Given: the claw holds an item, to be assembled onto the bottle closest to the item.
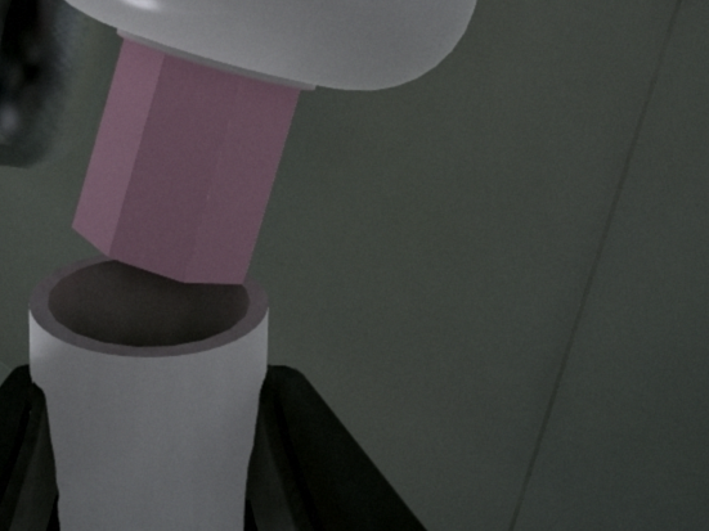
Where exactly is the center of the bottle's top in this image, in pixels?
(162, 246)
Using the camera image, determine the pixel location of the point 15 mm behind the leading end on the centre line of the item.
(148, 435)
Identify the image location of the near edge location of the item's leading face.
(136, 357)
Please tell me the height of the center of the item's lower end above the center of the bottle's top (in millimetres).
5
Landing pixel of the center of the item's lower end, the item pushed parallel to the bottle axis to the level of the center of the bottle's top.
(163, 247)
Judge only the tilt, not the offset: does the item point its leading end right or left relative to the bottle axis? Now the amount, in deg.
14° left
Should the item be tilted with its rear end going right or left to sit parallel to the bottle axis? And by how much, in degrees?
14° left
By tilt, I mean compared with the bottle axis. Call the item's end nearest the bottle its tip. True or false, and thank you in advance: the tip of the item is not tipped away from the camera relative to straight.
True
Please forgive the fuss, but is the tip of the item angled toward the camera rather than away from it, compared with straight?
Yes
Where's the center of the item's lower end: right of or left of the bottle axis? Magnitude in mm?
0 mm
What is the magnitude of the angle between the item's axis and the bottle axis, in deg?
16
